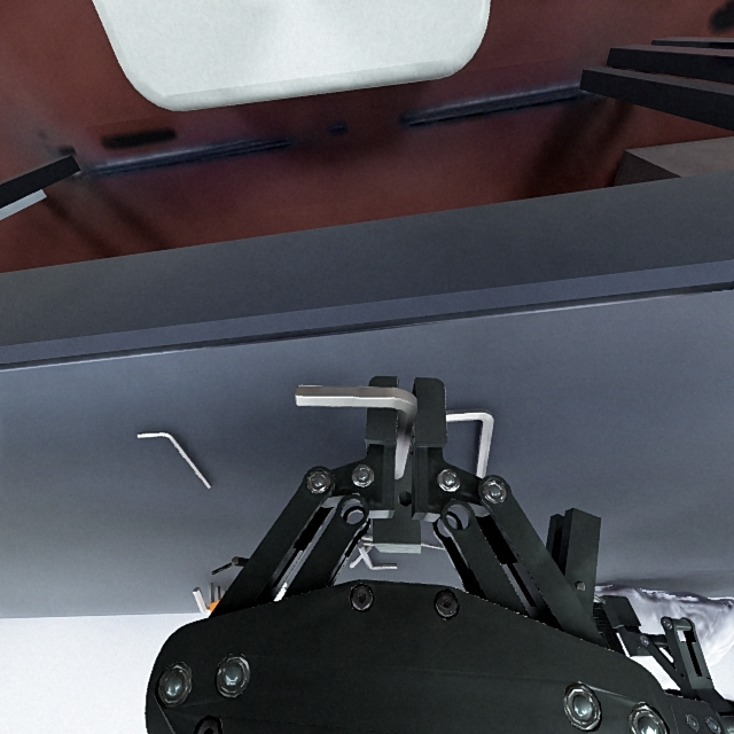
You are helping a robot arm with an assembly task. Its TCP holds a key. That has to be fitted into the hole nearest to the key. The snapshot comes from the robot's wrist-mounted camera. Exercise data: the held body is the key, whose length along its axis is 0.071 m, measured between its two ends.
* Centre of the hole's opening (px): (405, 498)
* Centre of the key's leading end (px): (396, 472)
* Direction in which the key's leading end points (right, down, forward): [0.03, 0.50, 0.86]
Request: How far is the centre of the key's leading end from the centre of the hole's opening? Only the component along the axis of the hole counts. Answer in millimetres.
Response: Hard to tell when looking along the axis: probably 17 to 36 mm. A look from the side would help.
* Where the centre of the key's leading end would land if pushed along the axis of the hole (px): (399, 489)
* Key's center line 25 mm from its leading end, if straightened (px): (393, 453)
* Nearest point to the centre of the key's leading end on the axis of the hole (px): (403, 482)
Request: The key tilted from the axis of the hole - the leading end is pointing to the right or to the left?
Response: Left
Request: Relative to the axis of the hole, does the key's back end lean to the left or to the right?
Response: Right
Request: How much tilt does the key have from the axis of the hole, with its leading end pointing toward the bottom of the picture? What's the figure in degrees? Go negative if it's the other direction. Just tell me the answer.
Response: -1
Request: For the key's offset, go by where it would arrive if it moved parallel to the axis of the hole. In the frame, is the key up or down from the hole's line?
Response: It's up from the line in the frame.
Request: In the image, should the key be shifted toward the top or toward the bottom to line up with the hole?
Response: Toward the bottom
